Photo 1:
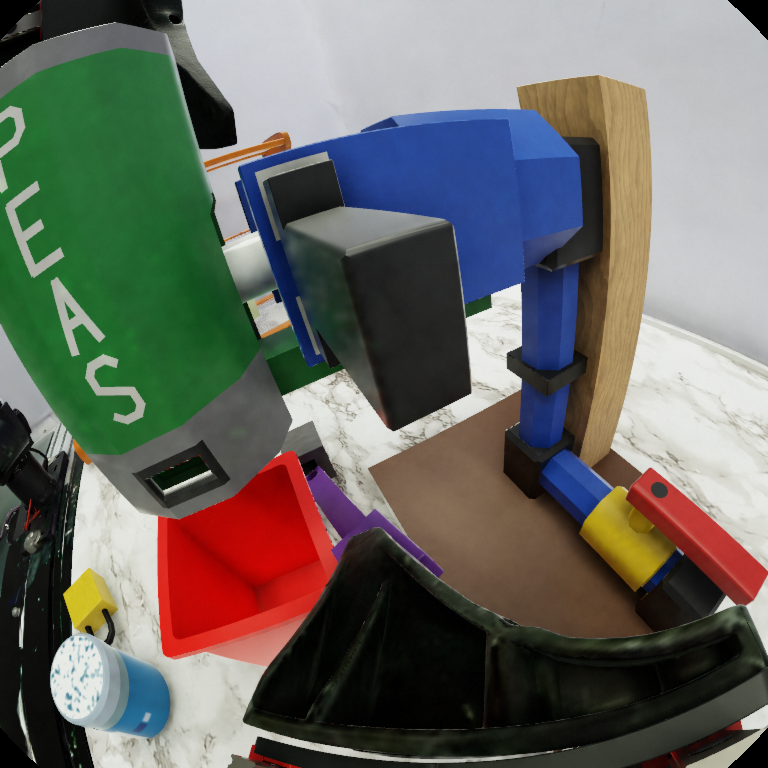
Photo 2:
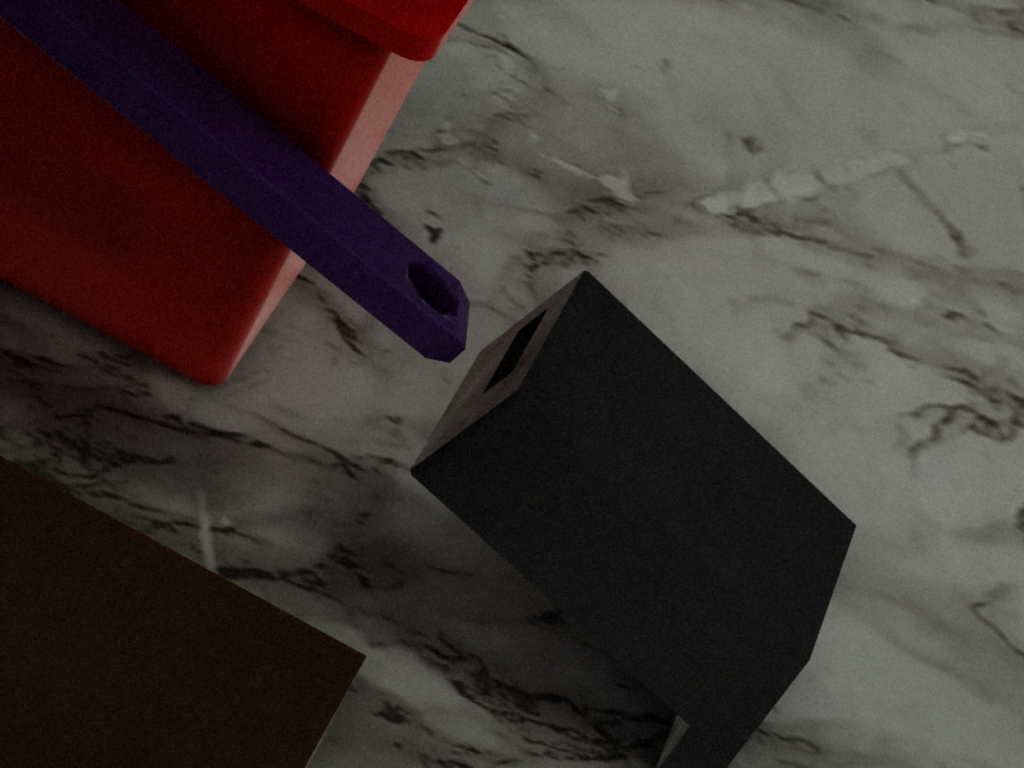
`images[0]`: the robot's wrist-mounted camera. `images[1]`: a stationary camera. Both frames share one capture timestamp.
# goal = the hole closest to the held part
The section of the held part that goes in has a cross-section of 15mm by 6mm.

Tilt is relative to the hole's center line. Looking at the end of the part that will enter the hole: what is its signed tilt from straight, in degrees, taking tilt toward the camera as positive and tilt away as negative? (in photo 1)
-5°

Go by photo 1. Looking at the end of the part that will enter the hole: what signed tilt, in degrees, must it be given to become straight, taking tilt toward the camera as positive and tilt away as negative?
5°

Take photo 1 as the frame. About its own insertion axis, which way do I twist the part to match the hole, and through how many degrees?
Clockwise, through 15 degrees.

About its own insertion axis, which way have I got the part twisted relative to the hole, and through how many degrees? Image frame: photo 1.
Counterclockwise, through 15 degrees.

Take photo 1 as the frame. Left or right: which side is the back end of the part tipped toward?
Right

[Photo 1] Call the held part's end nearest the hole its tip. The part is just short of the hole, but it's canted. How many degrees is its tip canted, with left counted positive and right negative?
+8°

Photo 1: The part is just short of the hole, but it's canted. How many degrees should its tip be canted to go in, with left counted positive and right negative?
-8°

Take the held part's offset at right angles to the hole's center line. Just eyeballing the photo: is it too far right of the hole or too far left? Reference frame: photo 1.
It's too far right.

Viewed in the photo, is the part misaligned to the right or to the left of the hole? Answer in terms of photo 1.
Right

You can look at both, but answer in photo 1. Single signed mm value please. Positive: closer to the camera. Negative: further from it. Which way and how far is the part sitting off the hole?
-2.1

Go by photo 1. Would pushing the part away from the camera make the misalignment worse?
Yes
